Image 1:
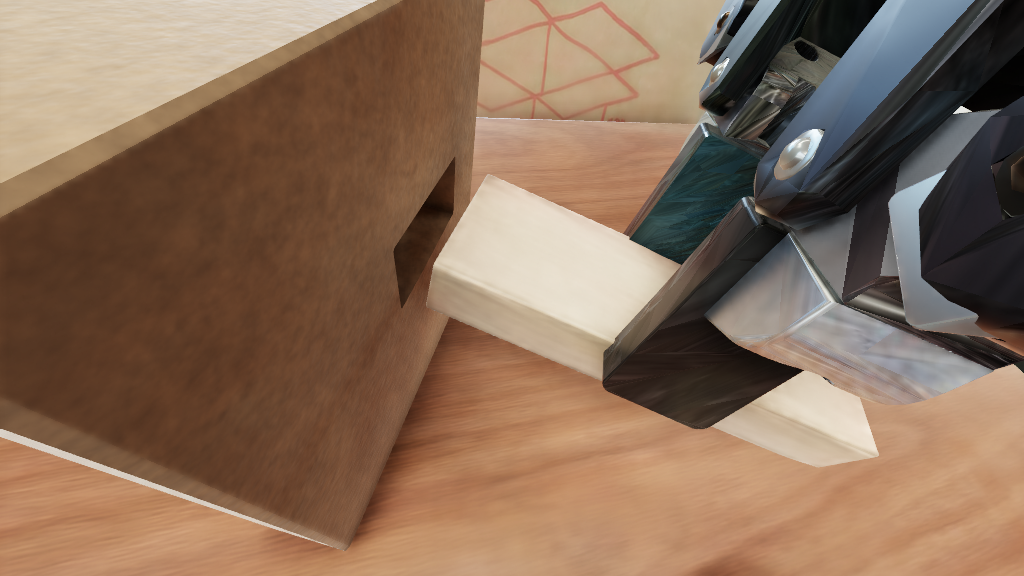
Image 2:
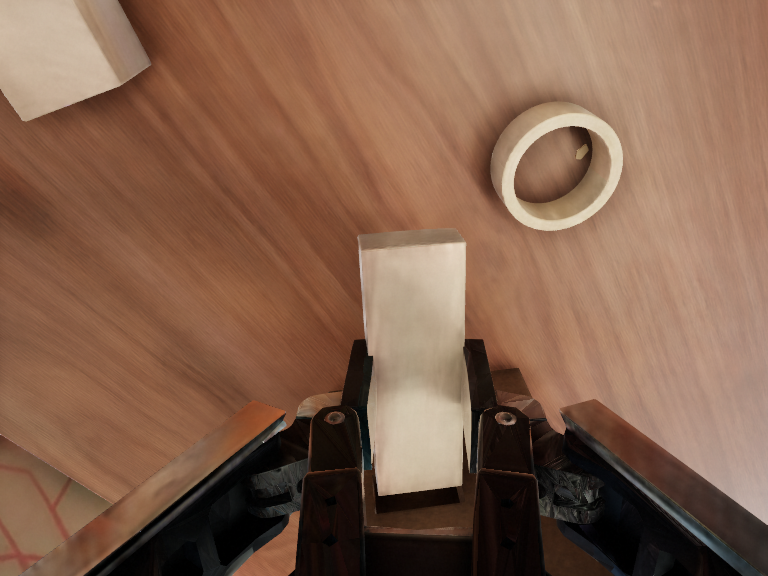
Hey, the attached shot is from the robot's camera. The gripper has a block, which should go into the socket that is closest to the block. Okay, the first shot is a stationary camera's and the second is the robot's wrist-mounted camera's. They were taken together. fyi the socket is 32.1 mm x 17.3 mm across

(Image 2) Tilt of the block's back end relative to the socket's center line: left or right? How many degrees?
Right, 1°
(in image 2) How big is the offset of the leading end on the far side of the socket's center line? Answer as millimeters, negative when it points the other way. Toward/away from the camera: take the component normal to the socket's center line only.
-0.2
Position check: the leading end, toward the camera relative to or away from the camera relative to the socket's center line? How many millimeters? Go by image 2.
Toward, 0.2 mm
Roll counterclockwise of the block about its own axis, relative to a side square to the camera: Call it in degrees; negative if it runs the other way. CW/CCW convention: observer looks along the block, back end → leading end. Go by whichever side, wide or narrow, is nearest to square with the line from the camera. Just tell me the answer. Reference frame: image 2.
8
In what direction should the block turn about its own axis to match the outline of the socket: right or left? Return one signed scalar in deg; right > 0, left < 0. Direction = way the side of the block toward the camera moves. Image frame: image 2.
-2
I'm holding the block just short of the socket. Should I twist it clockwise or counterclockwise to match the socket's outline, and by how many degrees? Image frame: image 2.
Clockwise, 2 degrees.
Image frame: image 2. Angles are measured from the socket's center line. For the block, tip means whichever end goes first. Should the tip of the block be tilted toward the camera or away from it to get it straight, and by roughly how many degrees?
Away from the camera, 9°
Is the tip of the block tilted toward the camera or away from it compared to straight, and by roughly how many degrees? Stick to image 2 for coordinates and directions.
Toward the camera, 9°
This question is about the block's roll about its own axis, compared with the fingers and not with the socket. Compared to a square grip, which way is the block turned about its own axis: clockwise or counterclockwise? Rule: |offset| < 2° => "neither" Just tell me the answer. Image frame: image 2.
Counterclockwise
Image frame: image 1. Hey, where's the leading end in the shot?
(457, 236)
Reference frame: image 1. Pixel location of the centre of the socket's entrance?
(429, 228)
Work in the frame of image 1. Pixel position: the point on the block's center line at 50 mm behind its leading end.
(667, 326)
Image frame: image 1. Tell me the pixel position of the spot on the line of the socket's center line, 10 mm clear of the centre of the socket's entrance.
(474, 241)
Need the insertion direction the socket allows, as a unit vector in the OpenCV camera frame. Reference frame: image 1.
[-0.96, -0.27, 0.03]
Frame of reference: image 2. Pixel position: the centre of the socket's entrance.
(417, 486)
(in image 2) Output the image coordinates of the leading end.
(417, 476)
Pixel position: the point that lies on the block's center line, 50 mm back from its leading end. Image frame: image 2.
(412, 356)
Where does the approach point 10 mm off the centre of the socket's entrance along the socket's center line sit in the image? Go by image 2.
(415, 469)
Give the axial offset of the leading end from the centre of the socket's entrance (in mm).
6.2 mm
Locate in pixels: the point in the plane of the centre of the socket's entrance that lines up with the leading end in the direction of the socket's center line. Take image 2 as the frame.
(418, 487)
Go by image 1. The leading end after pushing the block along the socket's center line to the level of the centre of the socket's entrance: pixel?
(429, 229)
